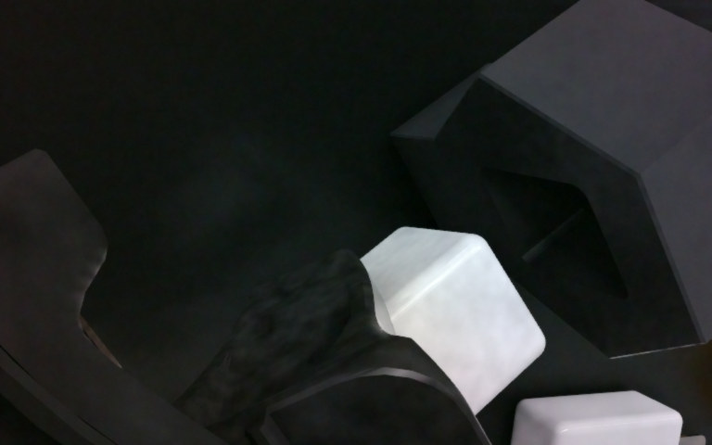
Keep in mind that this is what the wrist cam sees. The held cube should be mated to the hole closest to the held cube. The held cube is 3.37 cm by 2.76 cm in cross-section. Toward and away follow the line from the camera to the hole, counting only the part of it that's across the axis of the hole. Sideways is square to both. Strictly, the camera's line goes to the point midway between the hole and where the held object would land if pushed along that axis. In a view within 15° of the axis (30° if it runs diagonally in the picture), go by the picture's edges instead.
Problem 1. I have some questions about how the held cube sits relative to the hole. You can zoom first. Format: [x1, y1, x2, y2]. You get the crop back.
[372, 60, 712, 400]
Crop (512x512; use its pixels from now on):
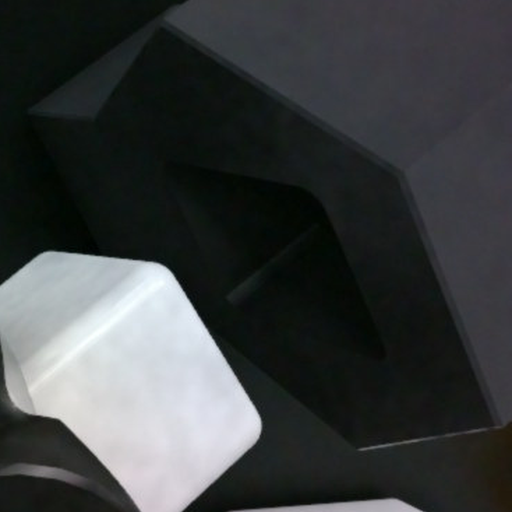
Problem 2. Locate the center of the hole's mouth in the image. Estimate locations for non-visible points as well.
(267, 256)
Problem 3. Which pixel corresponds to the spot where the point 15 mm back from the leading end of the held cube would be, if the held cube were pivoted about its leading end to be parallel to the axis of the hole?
(70, 398)
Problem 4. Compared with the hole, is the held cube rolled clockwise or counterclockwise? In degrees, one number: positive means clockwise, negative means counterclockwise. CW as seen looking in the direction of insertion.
-9
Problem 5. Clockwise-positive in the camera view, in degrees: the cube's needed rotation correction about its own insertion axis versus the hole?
9°
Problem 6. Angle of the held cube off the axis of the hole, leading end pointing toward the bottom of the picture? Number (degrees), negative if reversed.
-1
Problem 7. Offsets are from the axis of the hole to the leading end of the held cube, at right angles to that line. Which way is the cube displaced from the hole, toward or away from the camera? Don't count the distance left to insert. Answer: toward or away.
toward
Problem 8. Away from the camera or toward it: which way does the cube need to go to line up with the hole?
away
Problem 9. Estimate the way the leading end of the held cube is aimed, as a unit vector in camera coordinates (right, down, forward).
[0.76, -0.59, 0.28]
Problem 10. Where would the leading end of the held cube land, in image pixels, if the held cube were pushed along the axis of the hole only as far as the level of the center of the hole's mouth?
(272, 233)
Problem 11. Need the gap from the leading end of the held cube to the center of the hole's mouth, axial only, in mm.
22 mm
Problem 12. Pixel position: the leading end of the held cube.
(154, 329)
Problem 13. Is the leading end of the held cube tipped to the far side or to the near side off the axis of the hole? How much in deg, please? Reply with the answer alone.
Far side, 1 degree
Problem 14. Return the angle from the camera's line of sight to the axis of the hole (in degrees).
64 degrees
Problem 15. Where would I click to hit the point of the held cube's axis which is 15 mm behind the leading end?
(72, 400)
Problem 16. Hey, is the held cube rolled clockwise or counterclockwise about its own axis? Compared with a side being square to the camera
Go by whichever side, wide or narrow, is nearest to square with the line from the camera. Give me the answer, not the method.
Clockwise
